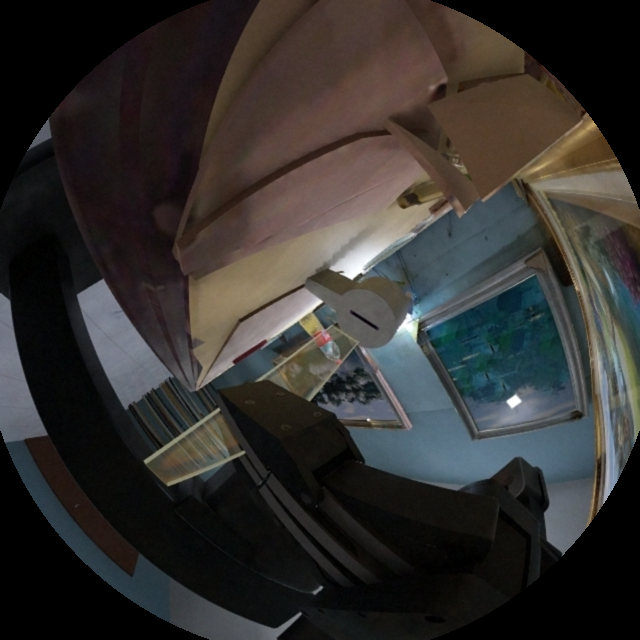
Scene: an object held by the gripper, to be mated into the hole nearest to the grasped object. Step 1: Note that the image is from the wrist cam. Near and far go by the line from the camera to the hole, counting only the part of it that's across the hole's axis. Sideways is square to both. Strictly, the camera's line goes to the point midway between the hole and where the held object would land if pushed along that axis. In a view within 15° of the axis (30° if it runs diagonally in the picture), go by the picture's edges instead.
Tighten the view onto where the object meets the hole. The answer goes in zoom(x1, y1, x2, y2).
zoom(250, 280, 390, 420)
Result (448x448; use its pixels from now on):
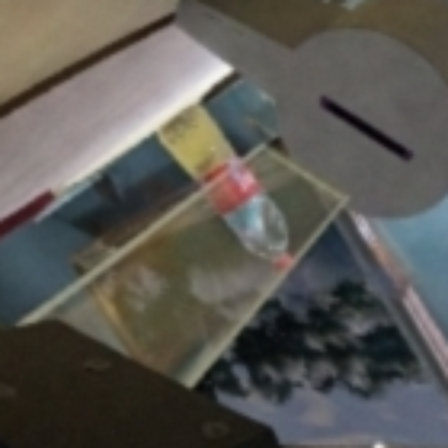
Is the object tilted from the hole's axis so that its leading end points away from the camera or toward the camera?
away
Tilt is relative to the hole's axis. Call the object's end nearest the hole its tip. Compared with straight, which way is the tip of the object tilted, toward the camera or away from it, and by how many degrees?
Away from the camera, 20°
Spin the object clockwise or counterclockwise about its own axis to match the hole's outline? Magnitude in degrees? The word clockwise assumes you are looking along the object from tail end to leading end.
counterclockwise, 2 degrees
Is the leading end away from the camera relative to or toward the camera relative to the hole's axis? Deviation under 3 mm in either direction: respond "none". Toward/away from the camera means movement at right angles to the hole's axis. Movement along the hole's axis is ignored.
none
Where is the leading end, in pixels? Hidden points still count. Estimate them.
(306, 171)
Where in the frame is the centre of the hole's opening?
(365, 128)
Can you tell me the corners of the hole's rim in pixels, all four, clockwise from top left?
(328, 99), (406, 149), (402, 158), (324, 108)
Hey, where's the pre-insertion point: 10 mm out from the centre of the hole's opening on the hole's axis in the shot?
(351, 142)
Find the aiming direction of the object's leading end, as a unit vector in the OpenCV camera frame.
[0.37, -0.21, 0.91]
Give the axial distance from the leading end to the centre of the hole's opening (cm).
3.4 cm
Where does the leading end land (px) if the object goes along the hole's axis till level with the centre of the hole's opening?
(358, 122)
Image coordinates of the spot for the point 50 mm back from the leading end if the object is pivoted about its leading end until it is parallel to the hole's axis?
(202, 267)
